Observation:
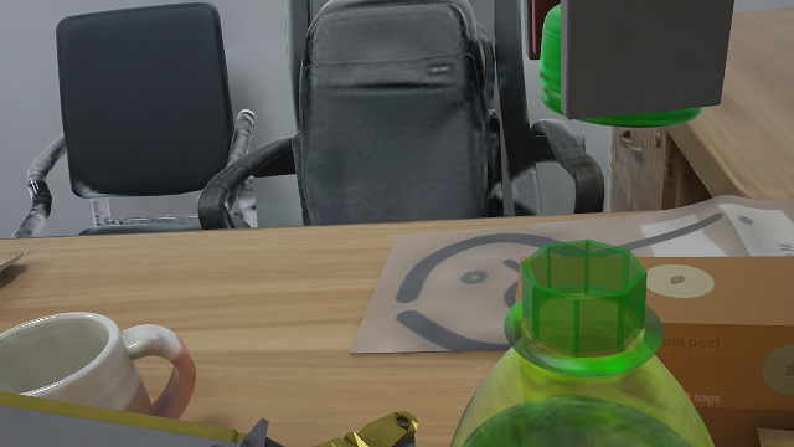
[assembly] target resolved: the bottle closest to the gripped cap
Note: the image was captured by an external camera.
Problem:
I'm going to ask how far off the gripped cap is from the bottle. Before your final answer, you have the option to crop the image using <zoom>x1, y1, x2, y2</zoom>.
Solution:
<zoom>420, 30, 780, 390</zoom>
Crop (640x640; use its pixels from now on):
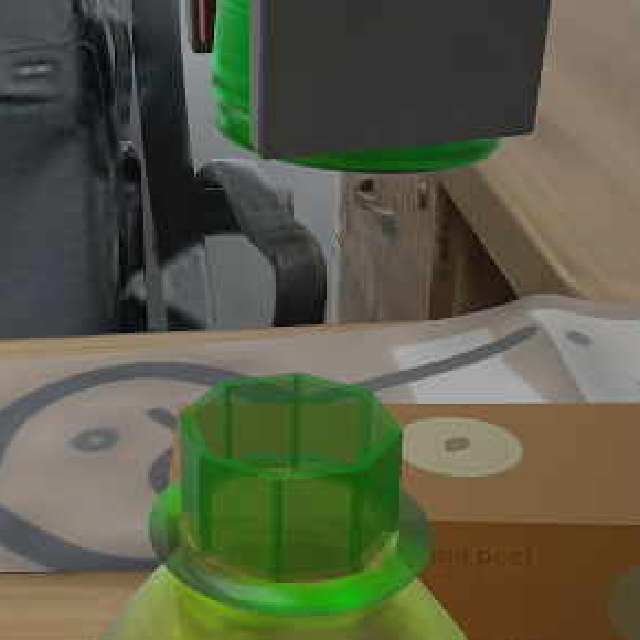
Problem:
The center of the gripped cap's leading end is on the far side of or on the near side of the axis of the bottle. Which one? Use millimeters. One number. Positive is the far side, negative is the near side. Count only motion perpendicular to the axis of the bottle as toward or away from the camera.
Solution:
4.2
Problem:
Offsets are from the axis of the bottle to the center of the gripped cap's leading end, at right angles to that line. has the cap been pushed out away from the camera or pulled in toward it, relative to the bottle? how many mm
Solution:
pushed out away from the camera, 4.2 mm
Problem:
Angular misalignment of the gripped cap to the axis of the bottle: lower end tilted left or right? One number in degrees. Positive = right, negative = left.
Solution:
-6
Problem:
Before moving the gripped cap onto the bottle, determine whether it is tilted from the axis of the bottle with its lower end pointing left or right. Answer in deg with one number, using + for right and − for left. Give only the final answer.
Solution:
-6
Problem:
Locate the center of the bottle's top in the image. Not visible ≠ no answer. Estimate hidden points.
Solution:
x=287, y=422
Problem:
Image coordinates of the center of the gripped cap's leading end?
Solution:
x=353, y=131
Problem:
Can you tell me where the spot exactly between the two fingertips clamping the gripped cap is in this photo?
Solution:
x=333, y=51
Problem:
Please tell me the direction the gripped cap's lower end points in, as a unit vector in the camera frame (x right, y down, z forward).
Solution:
[0.01, 0.90, 0.44]
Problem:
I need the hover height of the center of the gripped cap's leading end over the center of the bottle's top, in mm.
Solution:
32.5 mm
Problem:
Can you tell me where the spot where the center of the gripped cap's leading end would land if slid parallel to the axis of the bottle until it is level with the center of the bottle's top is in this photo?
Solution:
x=344, y=406
